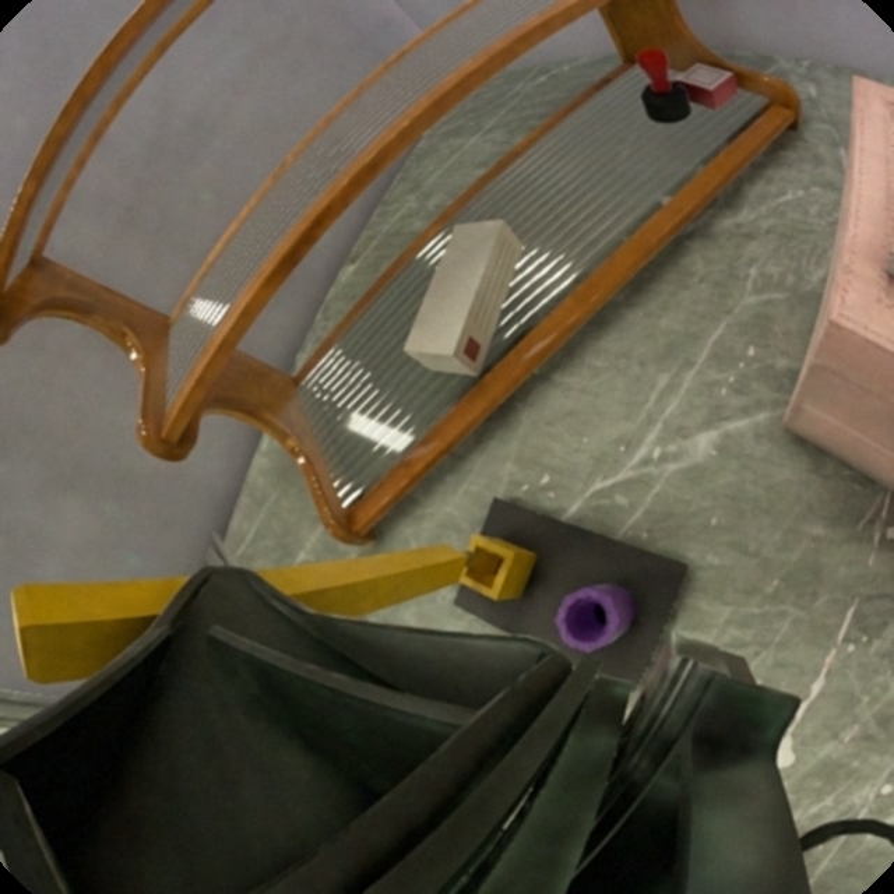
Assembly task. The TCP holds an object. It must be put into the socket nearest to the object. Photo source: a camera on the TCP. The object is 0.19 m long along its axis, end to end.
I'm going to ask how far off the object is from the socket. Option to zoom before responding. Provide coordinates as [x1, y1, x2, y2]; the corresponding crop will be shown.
[410, 510, 550, 650]
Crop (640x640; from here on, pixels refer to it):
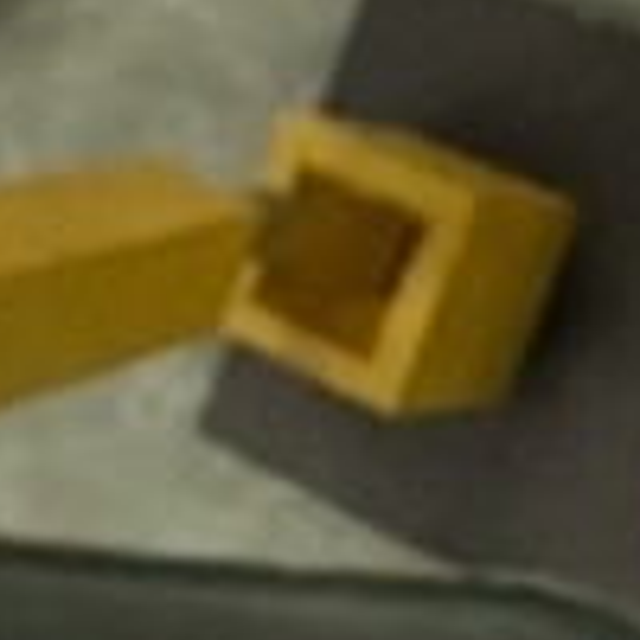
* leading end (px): (277, 219)
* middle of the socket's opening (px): (337, 260)
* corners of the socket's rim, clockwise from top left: (303, 162), (428, 218), (371, 360), (249, 300)
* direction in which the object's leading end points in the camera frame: [0.47, 0.12, 0.87]
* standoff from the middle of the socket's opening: 2.7 mm
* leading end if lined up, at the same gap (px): (325, 259)
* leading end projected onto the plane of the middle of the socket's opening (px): (289, 220)
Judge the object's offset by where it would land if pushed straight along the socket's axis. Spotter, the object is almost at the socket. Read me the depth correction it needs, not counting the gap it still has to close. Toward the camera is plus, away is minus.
+6.4 mm
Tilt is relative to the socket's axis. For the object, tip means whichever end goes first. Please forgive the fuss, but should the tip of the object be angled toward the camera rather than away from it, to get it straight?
Yes
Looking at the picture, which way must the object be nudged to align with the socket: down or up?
Down
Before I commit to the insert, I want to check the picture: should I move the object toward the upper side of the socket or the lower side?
Move it toward the lower side in the picture.
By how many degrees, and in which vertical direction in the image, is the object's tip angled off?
9° up
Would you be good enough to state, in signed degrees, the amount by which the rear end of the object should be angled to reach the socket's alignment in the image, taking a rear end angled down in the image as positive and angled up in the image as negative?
-9°
